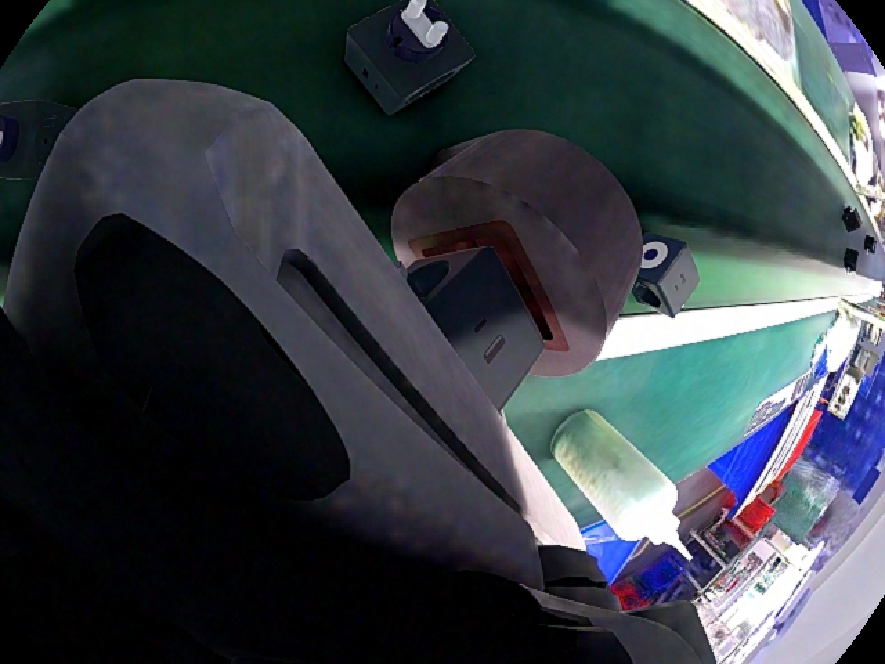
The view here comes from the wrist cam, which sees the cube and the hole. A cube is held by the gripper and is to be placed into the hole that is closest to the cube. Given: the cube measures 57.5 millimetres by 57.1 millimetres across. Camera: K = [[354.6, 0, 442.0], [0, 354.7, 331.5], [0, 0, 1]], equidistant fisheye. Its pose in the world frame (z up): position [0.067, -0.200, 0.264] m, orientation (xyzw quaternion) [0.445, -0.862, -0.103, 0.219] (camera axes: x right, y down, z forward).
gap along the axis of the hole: 2.4 mm

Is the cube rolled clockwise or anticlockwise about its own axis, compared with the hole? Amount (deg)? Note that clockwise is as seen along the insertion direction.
anticlockwise, 2°

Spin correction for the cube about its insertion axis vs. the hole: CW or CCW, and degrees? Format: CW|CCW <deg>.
CW 2

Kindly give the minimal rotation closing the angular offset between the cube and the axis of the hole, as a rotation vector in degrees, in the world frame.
[0, 0, 1]
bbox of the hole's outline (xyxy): [419, 235, 556, 341]
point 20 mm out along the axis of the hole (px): (460, 320)

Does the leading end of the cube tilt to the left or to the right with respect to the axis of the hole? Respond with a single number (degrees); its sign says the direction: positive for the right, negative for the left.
1
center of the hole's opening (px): (485, 292)
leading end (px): (481, 298)
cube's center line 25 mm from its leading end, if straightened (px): (450, 333)
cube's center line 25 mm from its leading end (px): (449, 333)
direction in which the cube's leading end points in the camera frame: [0.61, -0.67, 0.41]
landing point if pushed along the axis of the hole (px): (483, 294)
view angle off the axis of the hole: 57°

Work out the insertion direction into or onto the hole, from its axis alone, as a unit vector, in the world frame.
[0.00, -0.90, -0.43]

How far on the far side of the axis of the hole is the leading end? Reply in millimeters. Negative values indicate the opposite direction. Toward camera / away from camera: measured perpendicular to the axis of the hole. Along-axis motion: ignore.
2.3

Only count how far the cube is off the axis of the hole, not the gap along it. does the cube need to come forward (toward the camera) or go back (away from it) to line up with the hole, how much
forward, 2.3 mm

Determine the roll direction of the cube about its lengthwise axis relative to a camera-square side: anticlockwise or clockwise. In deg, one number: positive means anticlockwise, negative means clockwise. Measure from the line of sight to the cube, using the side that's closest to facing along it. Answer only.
-30
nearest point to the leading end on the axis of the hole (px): (482, 295)
